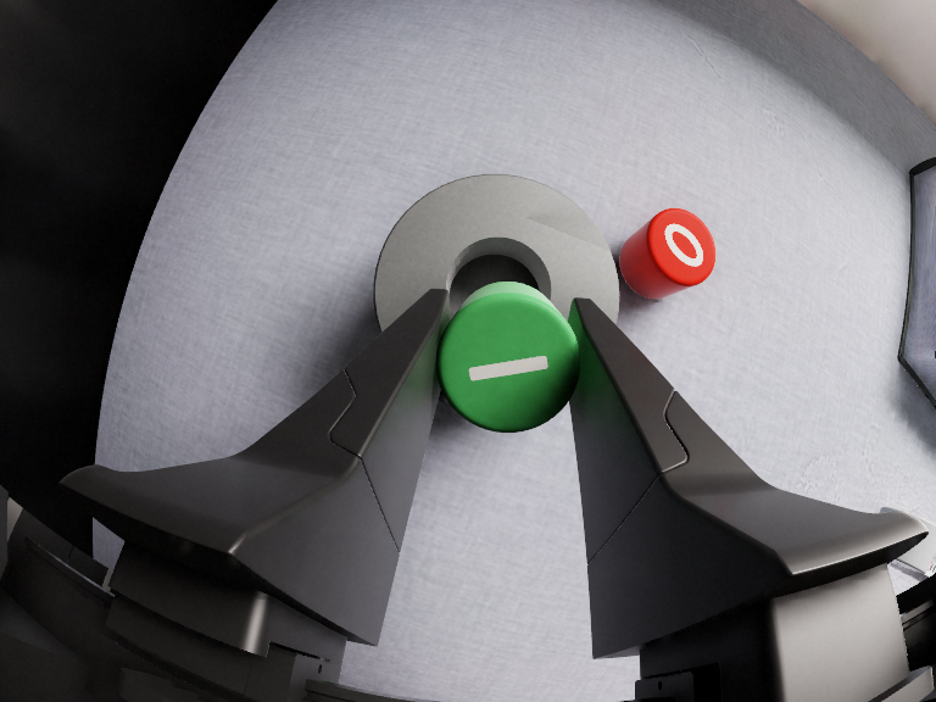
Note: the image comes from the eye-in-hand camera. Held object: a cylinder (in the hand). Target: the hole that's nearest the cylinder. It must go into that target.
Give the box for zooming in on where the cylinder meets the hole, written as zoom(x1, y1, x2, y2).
zoom(310, 160, 690, 540)
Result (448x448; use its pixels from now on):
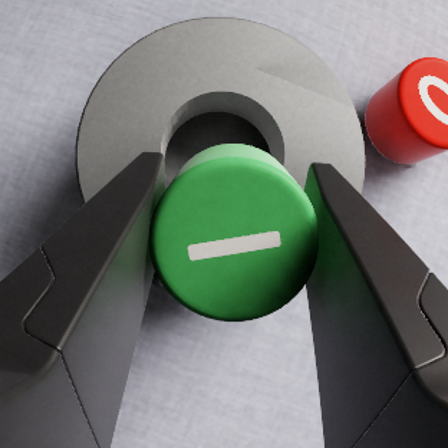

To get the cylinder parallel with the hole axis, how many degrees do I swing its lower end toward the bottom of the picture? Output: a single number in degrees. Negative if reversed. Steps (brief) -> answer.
Lower end at (232, 207)
20 mm back along its center line: (233, 230)
If it were straight, that would be at (243, 197)
The difference has a component of 32.8 px toward the bottom of the picture
At about 5.57 px/mm, that's 32.8 / 5.57 = 5.9 mm
Its top leans asin(5.9 / 20) = 17° that way, so its lower end points toward the top of the picture
Answer: 17

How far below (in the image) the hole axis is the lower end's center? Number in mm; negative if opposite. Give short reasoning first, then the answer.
Lower end at (232, 207), hole at (223, 150)
Gap along the axis ≈ 6.5 mm
Pushed straight in, it lands at (230, 209)
Its miss has a component of 59.6 px toward the bottom of the picture
Scale that way ≈ 4.22 px/mm
Offset = 59.6 / 4.22 = 14.1 mm
Answer: 14.1
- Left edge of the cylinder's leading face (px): (168, 206)
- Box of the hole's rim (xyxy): [161, 91, 284, 212]
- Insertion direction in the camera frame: [0.00, 0.05, 1.00]
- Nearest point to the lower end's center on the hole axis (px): (225, 144)
